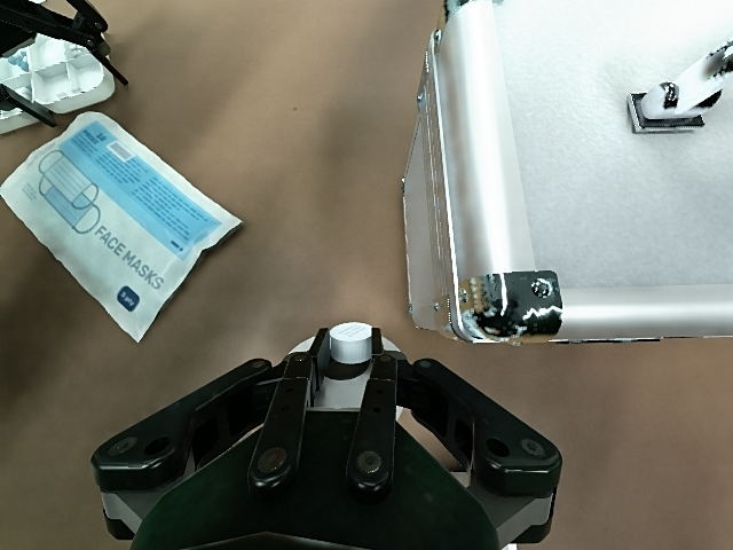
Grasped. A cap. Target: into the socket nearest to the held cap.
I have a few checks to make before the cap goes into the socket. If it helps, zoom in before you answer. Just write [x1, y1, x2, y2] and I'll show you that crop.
[290, 300, 420, 430]
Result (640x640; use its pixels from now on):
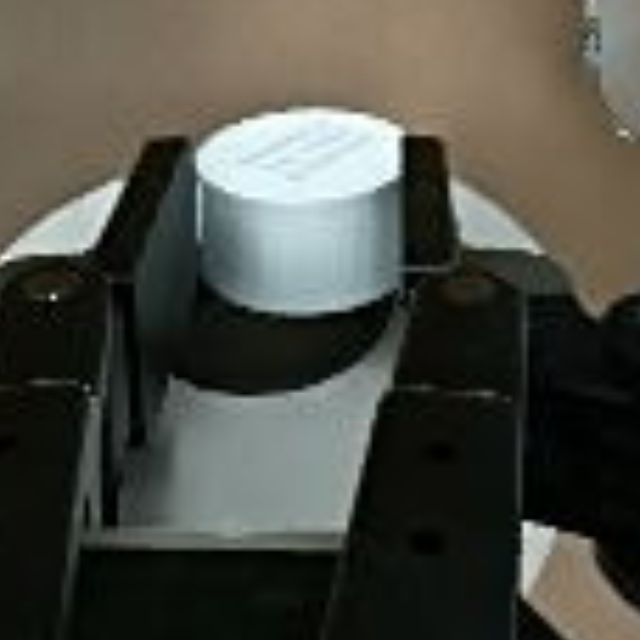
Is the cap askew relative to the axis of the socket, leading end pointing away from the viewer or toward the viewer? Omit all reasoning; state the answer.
toward
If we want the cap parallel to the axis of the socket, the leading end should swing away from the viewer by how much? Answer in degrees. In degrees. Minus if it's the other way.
8
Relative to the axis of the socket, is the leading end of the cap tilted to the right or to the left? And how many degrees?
0°
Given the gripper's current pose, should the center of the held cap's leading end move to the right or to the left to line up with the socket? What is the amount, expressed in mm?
6.5 mm left
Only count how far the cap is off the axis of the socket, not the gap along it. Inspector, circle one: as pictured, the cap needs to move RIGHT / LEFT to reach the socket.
Left
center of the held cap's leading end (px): [309, 255]
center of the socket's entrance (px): [265, 303]
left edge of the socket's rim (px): [149, 310]
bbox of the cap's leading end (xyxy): [202, 207, 416, 314]
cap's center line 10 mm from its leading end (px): [307, 187]
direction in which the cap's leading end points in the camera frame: [0.02, 0.99, 0.17]
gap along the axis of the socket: 9.0 mm
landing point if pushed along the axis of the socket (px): [311, 310]
